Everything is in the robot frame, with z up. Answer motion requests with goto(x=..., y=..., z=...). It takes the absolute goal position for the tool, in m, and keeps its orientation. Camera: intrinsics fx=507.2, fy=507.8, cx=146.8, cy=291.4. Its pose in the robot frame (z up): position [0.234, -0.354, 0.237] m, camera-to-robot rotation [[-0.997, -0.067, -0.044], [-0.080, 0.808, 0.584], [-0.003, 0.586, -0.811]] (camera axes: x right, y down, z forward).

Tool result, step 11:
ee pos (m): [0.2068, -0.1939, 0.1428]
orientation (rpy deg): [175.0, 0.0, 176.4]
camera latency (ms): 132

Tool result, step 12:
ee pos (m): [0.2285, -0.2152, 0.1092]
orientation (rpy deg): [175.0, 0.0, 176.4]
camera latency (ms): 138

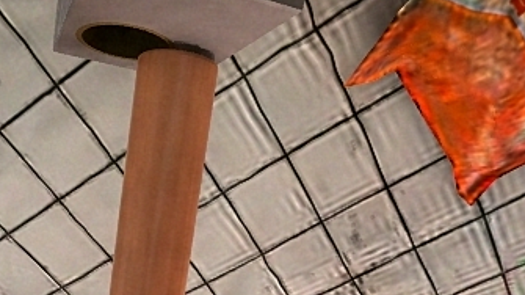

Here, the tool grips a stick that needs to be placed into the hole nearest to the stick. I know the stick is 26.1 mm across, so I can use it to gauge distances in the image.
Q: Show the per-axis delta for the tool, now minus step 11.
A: [0.0217, -0.0213, -0.0336]
